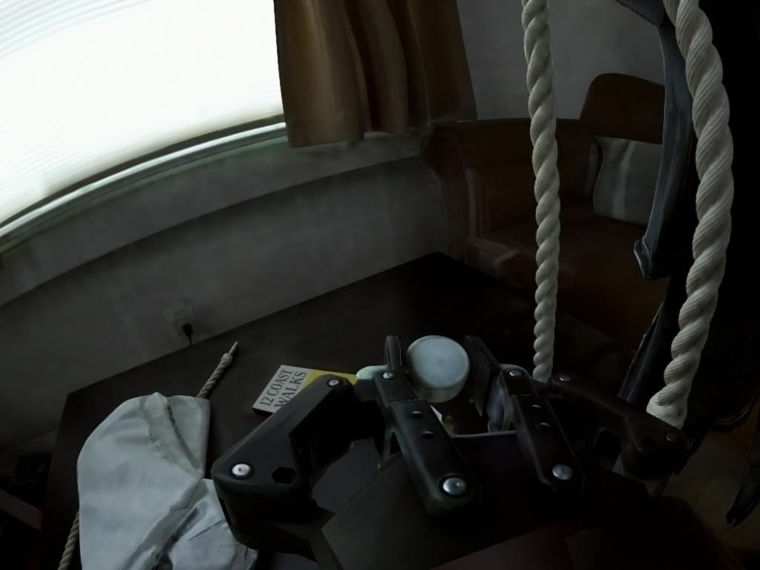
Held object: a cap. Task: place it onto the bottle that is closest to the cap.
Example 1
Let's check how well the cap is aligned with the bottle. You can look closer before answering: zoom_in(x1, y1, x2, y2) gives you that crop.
zoom_in(360, 330, 500, 470)
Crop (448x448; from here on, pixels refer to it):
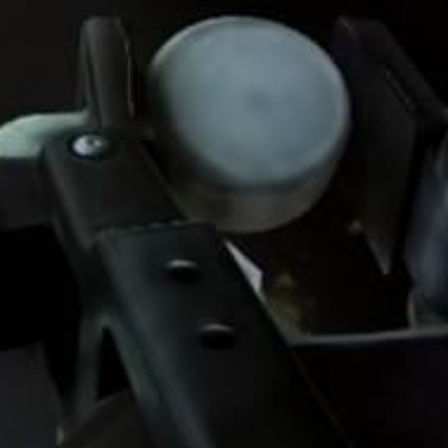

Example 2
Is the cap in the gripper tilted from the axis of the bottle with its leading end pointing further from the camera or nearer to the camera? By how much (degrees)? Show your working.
Leading end at (235, 142)
10 mm back along its center line: (246, 105)
If it were straight, that would be at (232, 90)
The difference has a component of 12.9 px nearer to the camera
At about 4.78 px/mm, that's 12.9 / 4.78 = 2.7 mm
Its upper end leans asin(2.7 / 10) = 16° that way, so its leading end points further from the camera
So: further, 16°
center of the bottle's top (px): (190, 289)
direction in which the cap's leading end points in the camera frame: [-0.03, 0.71, 0.70]
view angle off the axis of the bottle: 39°
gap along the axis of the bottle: 34.8 mm
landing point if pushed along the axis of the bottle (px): (243, 292)
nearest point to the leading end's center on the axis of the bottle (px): (175, 140)
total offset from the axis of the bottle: 8.8 mm
